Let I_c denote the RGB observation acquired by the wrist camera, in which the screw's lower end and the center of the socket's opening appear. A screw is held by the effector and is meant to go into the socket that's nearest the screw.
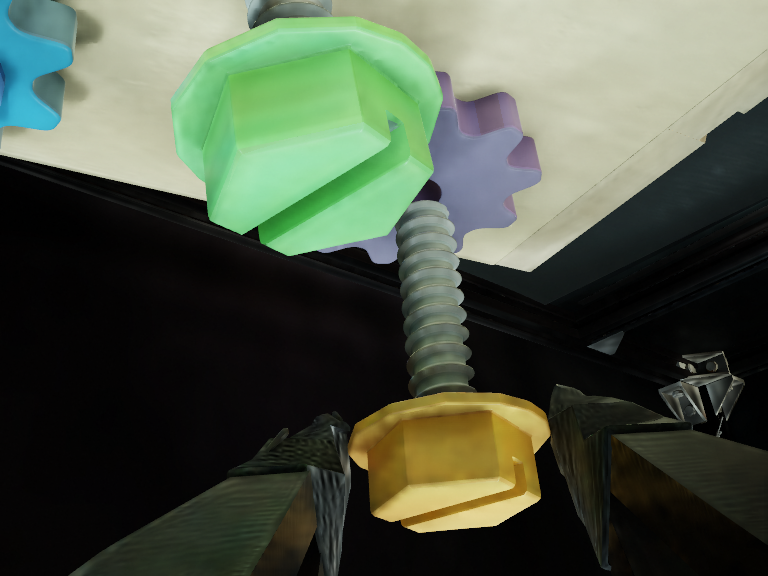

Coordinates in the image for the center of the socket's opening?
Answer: (408, 197)
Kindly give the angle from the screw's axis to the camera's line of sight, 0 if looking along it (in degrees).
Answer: 52°
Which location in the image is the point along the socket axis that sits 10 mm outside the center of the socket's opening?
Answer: (414, 239)
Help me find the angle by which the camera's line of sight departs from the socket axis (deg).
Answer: 56°
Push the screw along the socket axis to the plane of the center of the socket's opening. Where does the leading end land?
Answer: (418, 195)
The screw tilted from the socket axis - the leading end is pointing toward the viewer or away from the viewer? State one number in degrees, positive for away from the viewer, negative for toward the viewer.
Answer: 5
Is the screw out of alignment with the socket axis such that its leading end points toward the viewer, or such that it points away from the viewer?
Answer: away
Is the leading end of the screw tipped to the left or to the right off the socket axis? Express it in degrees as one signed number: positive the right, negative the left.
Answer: 2
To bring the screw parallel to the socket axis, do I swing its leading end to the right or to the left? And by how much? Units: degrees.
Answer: left, 2°
